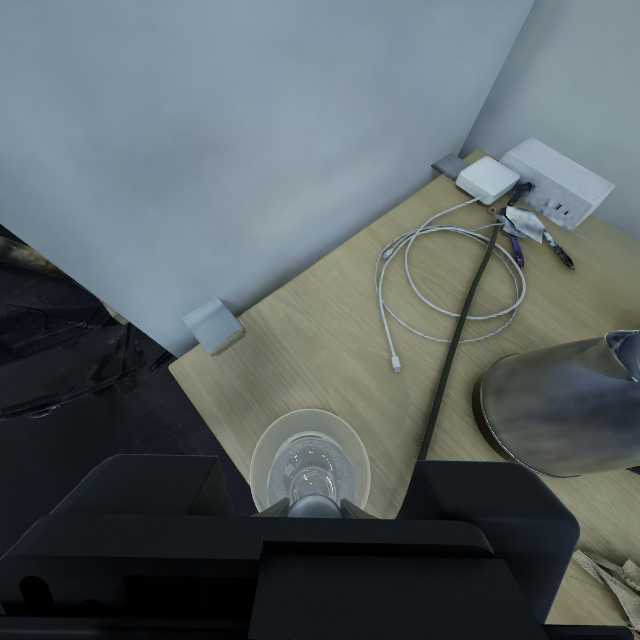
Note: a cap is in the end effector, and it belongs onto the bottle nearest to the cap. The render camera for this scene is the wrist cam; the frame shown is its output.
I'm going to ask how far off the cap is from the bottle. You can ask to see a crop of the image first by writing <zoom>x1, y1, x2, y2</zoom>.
<zoom>240, 450, 400, 610</zoom>
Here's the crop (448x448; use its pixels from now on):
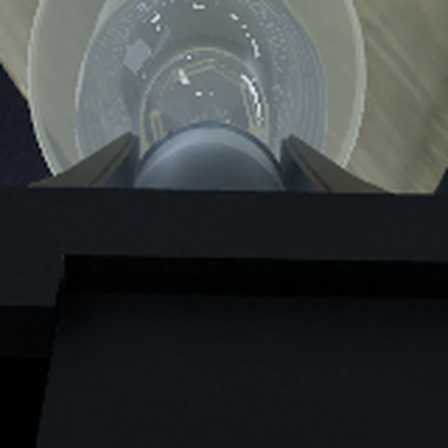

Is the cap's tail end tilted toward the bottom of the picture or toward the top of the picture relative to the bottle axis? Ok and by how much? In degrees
Hard to tell from this view: probably between 13° up and 24° down. I'd look again from closer, or from another side.

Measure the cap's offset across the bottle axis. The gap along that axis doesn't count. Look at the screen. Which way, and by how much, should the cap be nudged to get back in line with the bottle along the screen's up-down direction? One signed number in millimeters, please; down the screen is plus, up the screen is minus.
-11.5 mm

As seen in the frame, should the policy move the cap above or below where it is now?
Above

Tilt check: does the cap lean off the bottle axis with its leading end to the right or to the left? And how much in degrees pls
Hard to tell from this view: somewhere between 14° left and 23° right. I'd look again from closer, or from another side.
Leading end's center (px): (208, 219)
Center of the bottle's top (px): (205, 123)

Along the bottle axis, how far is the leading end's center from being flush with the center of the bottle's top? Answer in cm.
Hard to tell when looking along the axis: probably 1.00 to 2.90 cm. A look from the side would settle it.
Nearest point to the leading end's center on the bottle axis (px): (207, 137)
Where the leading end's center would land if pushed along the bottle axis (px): (206, 195)
